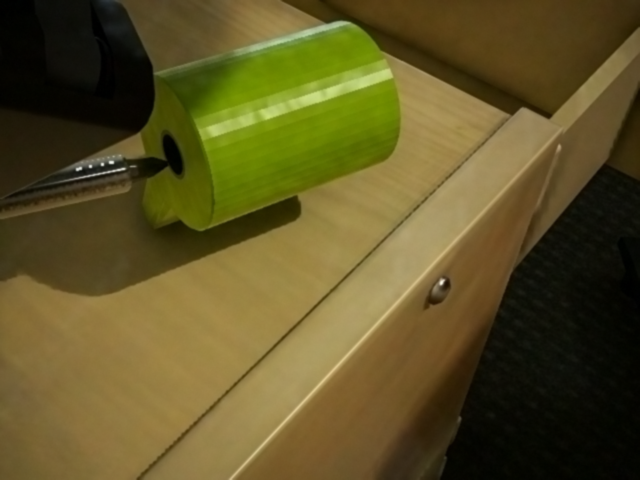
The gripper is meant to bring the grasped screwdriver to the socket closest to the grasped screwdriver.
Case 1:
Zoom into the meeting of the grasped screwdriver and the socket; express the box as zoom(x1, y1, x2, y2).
zoom(40, 100, 190, 250)
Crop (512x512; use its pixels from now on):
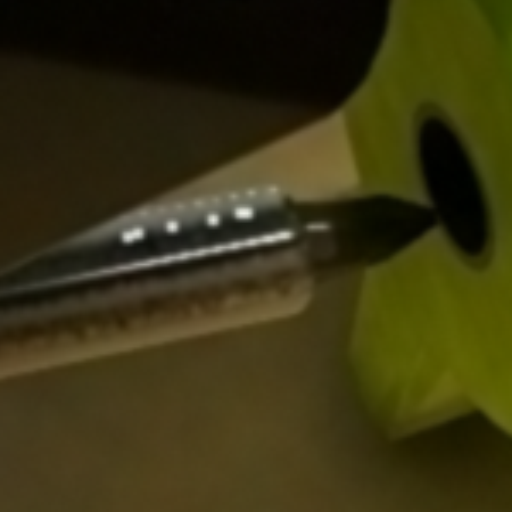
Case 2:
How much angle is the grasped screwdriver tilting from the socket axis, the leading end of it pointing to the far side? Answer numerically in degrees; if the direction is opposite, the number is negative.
7
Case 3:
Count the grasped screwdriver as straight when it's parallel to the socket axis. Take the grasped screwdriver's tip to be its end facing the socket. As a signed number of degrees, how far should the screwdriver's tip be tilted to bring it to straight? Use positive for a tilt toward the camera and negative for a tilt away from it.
+7°
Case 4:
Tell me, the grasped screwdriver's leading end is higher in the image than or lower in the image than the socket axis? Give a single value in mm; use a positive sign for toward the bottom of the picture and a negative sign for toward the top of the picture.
1.8
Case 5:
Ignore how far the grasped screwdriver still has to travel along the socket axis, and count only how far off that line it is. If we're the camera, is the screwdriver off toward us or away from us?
away from us
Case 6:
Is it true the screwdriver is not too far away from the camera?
No
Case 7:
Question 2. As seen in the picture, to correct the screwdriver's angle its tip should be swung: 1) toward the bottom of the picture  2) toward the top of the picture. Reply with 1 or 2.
2
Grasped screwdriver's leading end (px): (435, 217)
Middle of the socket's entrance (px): (452, 186)
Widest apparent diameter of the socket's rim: 146 px
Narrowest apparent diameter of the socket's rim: 49 px
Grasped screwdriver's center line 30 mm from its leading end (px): (56, 295)
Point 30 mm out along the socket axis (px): (74, 312)
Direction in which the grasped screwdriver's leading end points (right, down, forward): [0.80, -0.23, 0.56]
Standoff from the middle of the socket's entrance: 1.7 mm
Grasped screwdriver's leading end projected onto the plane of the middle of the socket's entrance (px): (455, 211)
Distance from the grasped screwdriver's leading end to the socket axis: 2.2 mm
